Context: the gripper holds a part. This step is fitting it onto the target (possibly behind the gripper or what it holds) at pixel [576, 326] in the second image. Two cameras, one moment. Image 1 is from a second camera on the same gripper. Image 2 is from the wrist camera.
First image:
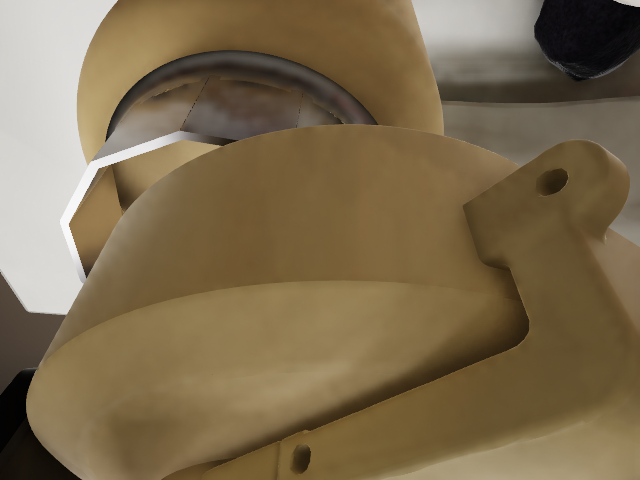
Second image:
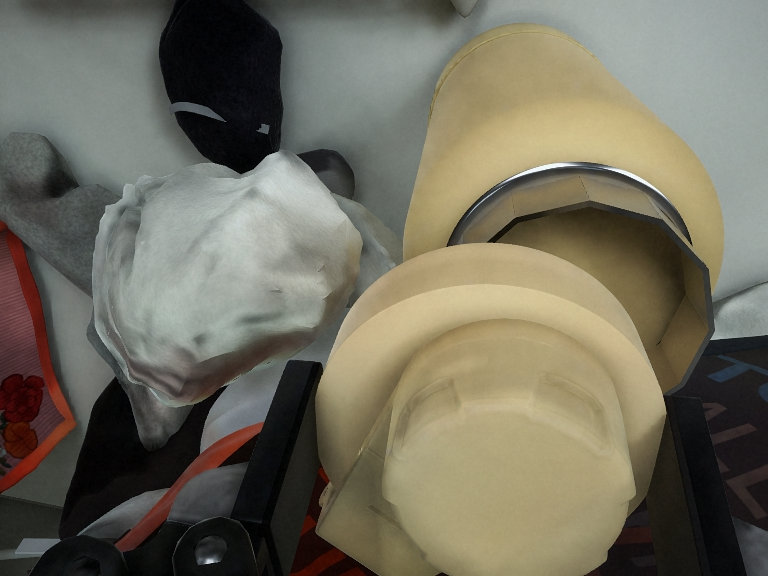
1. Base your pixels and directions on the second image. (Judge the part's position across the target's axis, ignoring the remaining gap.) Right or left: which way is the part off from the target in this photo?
It's off to the left.

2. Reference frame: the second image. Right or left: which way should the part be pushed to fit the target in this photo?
It should be pushed to the right.

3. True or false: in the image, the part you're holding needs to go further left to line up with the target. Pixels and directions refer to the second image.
False

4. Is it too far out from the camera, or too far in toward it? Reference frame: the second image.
Too far out from the camera, 2.0 mm.
